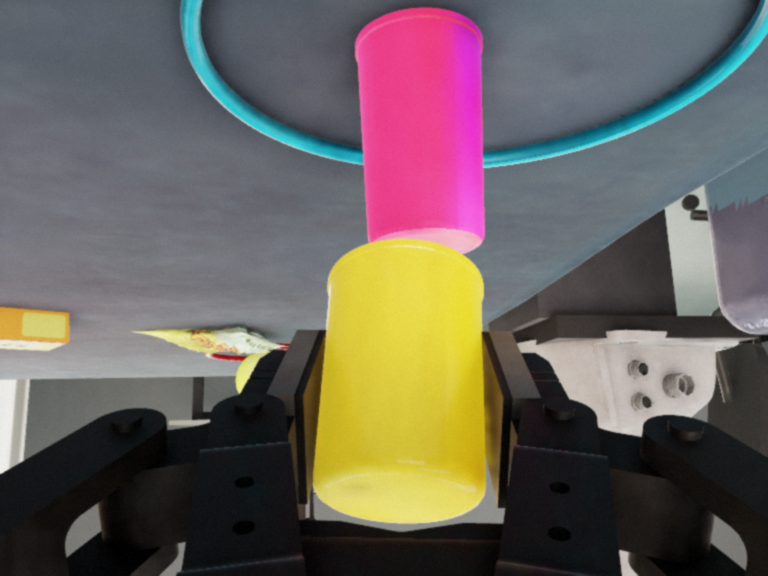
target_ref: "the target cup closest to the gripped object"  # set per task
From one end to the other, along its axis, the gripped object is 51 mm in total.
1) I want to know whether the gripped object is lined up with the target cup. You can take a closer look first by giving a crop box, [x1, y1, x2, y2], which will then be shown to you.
[210, 100, 660, 550]
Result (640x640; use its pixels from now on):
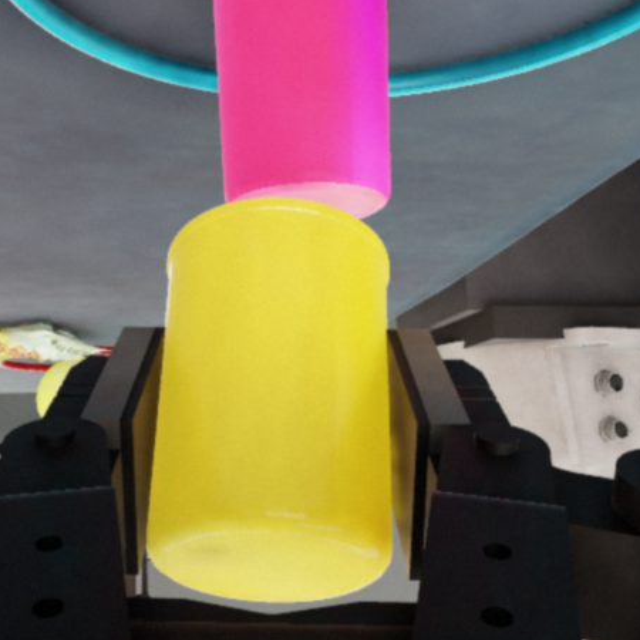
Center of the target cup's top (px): [308, 209]
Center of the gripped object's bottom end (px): [277, 267]
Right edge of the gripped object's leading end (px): [388, 267]
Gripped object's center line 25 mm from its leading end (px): [273, 398]
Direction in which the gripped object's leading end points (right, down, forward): [0.05, -0.81, 0.59]
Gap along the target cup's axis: 10 mm
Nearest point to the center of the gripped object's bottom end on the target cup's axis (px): [310, 266]
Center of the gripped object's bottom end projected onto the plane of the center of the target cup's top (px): [276, 210]
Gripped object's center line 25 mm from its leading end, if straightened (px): [282, 416]

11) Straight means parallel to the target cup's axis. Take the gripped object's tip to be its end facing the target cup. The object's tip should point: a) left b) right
a

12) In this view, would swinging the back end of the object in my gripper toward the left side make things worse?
Yes

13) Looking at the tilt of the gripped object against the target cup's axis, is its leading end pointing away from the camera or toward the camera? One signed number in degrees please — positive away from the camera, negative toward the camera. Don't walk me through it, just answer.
24

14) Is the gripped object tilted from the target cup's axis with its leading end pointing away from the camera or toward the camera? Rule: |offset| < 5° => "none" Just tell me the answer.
Away
